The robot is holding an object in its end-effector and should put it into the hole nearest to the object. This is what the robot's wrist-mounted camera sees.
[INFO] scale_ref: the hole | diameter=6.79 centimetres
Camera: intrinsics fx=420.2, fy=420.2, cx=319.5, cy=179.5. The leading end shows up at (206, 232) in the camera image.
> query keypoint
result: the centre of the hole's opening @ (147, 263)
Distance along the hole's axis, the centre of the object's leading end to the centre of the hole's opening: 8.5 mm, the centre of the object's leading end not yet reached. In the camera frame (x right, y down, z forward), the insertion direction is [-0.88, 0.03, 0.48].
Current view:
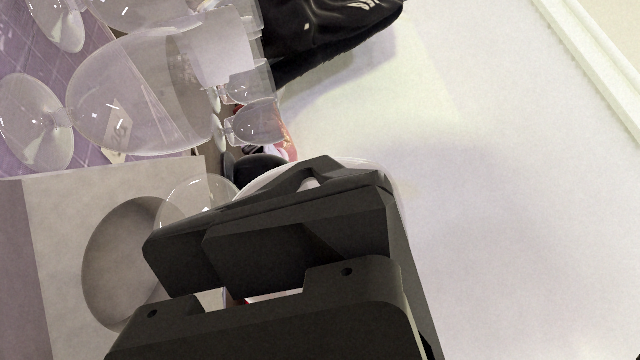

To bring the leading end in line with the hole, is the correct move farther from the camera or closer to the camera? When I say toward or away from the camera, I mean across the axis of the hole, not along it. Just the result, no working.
closer

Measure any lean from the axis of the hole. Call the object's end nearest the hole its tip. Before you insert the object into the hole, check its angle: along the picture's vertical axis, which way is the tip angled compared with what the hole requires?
Up

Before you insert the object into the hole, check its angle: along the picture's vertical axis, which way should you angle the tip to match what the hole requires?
Down

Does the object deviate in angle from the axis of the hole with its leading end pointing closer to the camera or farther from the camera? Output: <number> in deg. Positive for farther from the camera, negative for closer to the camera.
8

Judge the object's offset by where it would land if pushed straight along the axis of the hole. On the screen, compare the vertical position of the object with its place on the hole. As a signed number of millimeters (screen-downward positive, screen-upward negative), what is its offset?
-18.5 mm

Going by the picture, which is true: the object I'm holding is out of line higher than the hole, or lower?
higher
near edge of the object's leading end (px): (152, 226)
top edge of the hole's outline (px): (156, 196)
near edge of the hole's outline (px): (82, 262)
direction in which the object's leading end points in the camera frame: [-0.80, 0.01, 0.60]
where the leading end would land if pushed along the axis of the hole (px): (195, 231)
